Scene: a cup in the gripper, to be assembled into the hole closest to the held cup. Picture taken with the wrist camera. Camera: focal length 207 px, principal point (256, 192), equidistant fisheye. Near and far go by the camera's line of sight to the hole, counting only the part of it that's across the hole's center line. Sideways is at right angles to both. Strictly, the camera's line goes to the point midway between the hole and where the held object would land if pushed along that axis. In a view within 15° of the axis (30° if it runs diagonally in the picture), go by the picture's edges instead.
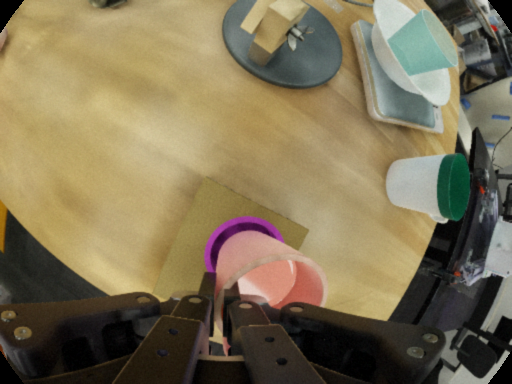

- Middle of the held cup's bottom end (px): (247, 258)
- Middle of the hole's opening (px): (246, 256)
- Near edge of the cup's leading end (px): (236, 232)
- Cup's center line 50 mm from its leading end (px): (266, 292)
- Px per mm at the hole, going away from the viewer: 1.1
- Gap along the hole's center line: 3.7 mm
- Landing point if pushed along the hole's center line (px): (246, 256)

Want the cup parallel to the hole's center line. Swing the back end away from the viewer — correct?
No
